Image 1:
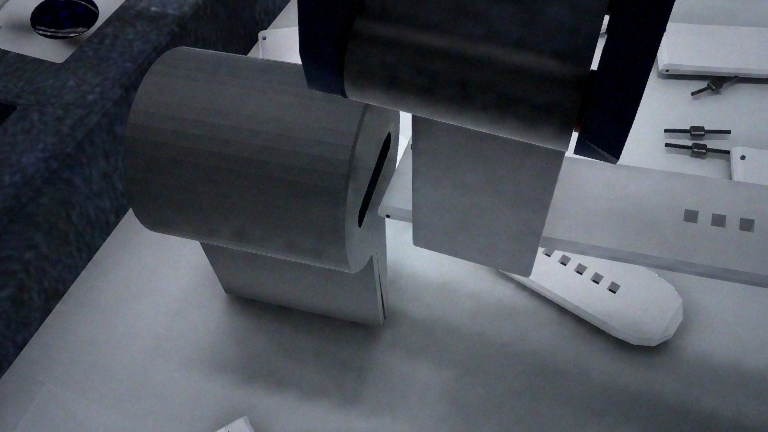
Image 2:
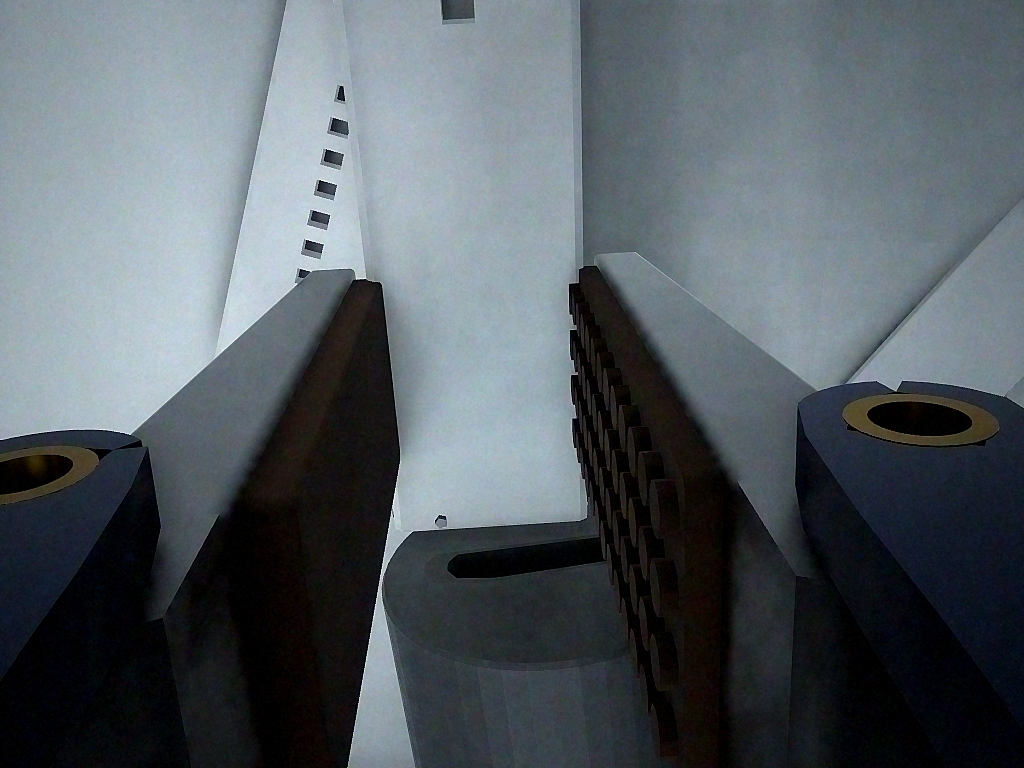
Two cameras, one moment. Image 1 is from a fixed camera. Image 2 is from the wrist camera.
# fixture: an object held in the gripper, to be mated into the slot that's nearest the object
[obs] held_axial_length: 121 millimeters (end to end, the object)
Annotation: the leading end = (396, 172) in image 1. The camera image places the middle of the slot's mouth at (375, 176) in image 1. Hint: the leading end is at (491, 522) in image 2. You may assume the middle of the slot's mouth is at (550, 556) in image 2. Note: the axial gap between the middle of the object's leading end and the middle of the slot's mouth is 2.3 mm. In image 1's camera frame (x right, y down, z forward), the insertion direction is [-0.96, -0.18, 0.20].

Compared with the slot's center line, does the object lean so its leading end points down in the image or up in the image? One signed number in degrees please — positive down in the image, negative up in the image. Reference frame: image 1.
1

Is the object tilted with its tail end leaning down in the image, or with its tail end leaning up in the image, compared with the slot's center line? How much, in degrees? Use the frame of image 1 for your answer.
up, 1°

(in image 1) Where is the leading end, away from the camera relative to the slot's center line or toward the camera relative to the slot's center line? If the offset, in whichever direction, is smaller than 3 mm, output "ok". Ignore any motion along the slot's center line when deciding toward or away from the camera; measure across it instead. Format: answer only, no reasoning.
away

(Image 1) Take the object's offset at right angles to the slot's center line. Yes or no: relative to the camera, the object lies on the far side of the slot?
Yes

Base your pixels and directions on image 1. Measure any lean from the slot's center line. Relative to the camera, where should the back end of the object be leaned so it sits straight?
Away from the camera

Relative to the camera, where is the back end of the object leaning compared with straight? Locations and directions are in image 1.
Toward the camera

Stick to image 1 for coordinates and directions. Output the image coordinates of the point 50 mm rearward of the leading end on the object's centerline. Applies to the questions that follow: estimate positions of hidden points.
(660, 216)

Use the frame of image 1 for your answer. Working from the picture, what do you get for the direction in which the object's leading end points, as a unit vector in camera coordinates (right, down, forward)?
[-0.93, -0.17, 0.32]

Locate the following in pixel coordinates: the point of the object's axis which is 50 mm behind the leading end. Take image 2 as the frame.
(461, 66)

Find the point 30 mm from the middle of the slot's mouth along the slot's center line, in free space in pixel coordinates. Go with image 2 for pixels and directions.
(518, 294)

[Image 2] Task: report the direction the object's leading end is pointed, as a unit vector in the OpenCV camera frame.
[0.04, 0.89, 0.45]

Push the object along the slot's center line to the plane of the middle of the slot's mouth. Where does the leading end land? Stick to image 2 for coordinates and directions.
(494, 539)

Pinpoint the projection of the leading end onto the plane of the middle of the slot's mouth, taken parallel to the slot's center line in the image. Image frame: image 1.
(385, 170)

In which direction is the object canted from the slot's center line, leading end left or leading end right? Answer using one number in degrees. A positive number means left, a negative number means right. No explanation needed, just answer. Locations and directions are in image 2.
4

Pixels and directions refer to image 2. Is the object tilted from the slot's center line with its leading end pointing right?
no
